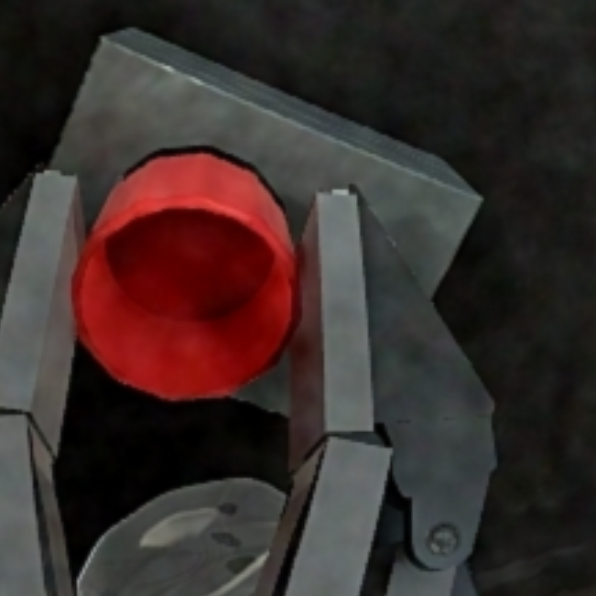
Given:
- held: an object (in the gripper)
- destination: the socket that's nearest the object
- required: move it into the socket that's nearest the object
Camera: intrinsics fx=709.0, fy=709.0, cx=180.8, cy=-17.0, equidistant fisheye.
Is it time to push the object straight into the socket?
Not yet. Swing the object's back end 4° to the left, pivoting on its leading end. Then push it straight in.
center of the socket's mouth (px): (192, 237)
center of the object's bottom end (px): (191, 242)
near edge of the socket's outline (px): (217, 147)
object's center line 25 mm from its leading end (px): (187, 295)
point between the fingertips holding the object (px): (192, 229)
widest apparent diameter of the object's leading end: 190 px
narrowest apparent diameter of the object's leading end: 171 px
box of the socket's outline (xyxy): [98, 144, 288, 320]
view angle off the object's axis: 20°
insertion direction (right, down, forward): [0.11, 0.01, 0.99]
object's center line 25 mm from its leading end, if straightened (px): (175, 297)
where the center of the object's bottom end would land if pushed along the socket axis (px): (193, 237)
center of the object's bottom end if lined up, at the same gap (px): (191, 242)
